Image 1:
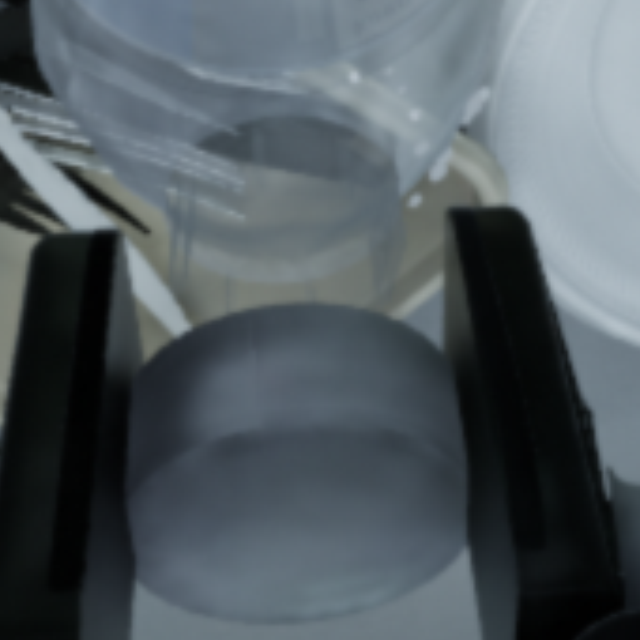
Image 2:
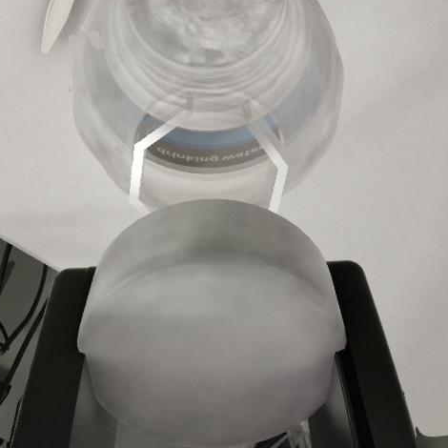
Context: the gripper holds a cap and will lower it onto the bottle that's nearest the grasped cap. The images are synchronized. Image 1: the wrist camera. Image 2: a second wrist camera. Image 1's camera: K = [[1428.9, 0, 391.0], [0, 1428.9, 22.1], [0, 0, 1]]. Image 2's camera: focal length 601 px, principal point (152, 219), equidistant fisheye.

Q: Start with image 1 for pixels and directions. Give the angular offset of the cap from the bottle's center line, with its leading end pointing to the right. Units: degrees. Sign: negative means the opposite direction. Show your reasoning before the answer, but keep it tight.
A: Leading end at (292, 409)
10 mm back along its center line: (298, 512)
If it were straight, that would be at (298, 512)
The difference has a component of 0.4 px to the right
At about 12.4 px/mm, that's 0.4 / 12.4 = 0.0 mm
Its rear end leans asin(0.0 / 10) = 0° that way
=> 0
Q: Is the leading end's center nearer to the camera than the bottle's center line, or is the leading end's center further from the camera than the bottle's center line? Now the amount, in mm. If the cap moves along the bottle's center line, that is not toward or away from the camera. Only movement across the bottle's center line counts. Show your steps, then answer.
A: Image 1: leading end at (292, 409), bottle at (286, 267)
Image 2: leading end at (212, 300), bottle at (208, 184)
Let g be the gap along the axis, d the offset away from image 1's camera, and s the offset to the right in image 1
s ≈ -0.3 mm
In image 1 it looks 12.1 mm out along the axis: 0.75 g + 0.67 d = 12.1
In image 2 it looks 14.3 mm out along the axis: 0.46 g - 0.89 d + 0.03 s = 14.3
Solving: g = 20.9 mm, d = -5.3 mm
=> Nearer, 5.3 mm
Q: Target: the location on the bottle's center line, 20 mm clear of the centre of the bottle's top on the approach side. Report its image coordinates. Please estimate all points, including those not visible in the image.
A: (297, 436)
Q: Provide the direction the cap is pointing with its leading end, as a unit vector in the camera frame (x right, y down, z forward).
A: [-0.11, -0.63, 0.77]
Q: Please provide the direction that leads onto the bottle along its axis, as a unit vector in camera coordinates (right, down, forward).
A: [-0.11, -0.62, 0.78]
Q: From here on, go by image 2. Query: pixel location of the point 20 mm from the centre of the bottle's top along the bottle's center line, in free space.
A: (208, 261)
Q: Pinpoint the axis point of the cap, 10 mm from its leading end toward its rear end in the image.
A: (211, 356)
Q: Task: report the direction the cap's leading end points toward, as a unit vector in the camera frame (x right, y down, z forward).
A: [0.08, -0.51, 0.86]
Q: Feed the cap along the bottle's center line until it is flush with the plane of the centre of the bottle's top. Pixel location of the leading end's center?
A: (211, 214)
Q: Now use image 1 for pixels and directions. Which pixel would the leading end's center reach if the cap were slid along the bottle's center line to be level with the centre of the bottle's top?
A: (280, 231)
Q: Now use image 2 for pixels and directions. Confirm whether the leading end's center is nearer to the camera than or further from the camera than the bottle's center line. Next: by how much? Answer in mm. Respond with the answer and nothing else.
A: Further, 5.3 mm
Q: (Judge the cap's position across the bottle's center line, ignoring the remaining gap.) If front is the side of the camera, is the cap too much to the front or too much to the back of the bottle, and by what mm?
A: Too much to the back, 5.3 mm.
